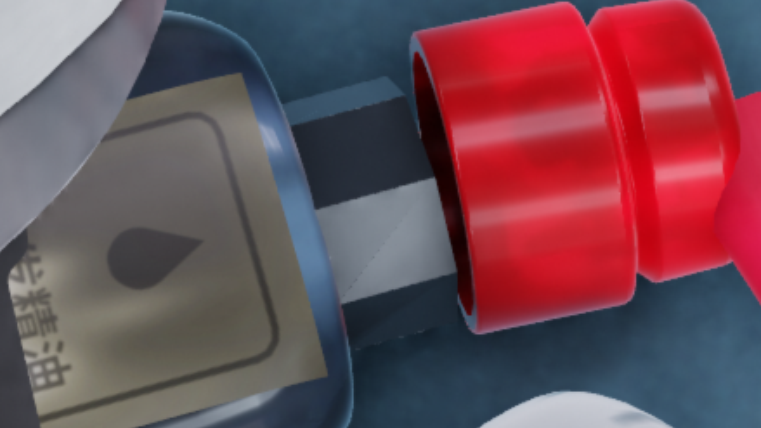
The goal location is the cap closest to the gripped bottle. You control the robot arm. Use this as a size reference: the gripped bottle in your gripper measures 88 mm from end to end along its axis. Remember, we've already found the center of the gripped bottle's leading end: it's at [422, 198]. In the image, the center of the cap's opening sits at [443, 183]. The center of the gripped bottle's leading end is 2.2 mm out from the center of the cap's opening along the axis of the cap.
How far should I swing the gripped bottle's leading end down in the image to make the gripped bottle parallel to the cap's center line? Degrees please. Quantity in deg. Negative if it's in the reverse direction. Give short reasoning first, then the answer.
Leading end at [422, 198]
30 mm back along its center line: [138, 275]
If it were straight, that would be at [133, 256]
The difference has a component of 19.4 px down in the image
At about 9.89 px/mm, that's 19.4 / 9.89 = 2.0 mm
Its tail end leans asin(2.0 / 30) = 4° that way, so its leading end points up in the image
Final answer: 4
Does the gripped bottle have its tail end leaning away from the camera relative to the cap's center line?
No
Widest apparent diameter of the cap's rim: 271 px
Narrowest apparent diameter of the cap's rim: 27 px
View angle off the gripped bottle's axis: 82°
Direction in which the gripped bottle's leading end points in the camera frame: [0.96, -0.26, 0.13]
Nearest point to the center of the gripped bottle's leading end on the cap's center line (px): [422, 188]
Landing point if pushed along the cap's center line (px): [443, 193]
